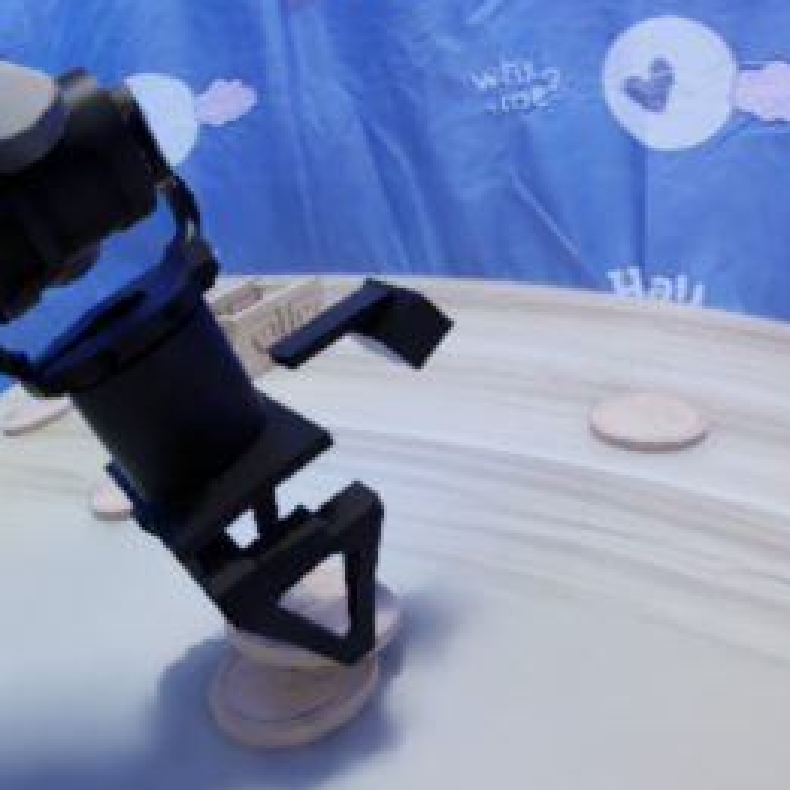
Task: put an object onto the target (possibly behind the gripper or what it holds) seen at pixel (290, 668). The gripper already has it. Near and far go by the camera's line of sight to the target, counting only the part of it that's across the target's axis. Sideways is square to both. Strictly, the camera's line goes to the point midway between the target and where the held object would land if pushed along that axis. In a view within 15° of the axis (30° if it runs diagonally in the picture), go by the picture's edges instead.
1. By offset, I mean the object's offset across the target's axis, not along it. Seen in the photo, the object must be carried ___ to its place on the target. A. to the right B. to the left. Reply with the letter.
B
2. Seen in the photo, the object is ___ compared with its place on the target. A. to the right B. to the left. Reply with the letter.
A
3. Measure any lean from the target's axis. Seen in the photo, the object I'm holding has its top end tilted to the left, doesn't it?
No
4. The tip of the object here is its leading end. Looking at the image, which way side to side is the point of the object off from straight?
Left
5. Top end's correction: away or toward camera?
toward
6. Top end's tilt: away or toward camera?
away
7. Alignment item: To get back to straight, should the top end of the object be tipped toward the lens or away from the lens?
The top end should be tipped 6° toward the lens.
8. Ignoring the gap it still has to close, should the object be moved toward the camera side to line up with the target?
Yes
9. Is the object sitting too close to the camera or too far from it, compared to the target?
Too far
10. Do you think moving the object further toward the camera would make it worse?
No
